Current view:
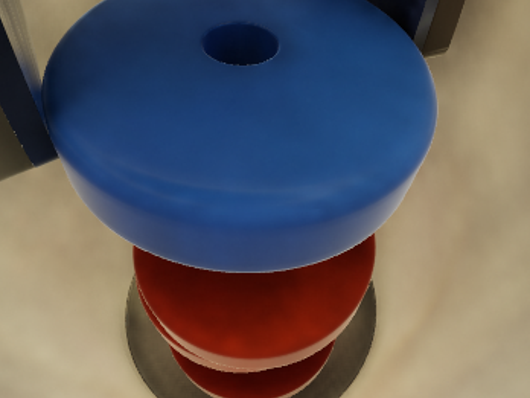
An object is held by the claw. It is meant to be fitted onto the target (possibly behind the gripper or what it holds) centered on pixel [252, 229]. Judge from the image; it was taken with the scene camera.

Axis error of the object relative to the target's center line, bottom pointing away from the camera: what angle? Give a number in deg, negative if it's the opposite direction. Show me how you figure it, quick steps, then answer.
If it were straight, the object would be seen about 45° from end-on
It's seen about 46° from end-on
Its tail end leans 46 - 45 = 1° further from the camera, so its bottom points nearer to the camera
=> -1
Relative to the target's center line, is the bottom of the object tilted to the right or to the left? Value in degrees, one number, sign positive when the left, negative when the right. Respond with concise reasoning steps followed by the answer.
Bottom at (239, 119)
10 mm back along its center line: (240, 40)
If it were straight, that would be at (227, 42)
The difference has a component of 12.6 px to the right
At about 11.21 px/mm, that's 12.6 / 11.21 = 1.1 mm
Its tail end leans asin(1.1 / 10) = 6° that way, so its bottom points to the left
=> 6
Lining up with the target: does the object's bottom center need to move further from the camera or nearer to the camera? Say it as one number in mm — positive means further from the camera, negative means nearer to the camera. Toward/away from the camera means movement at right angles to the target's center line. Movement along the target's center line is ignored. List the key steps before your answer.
Bottom at (239, 119), target at (252, 229)
Gap along the axis ≈ 22.1 mm
Pushed straight on, it lands at (251, 227)
Its miss has a component of 2.8 px further from the camera
Scale that way ≈ 5.92 px/mm
Offset = 2.8 / 5.92 = 0.5 mm
=> -0.5
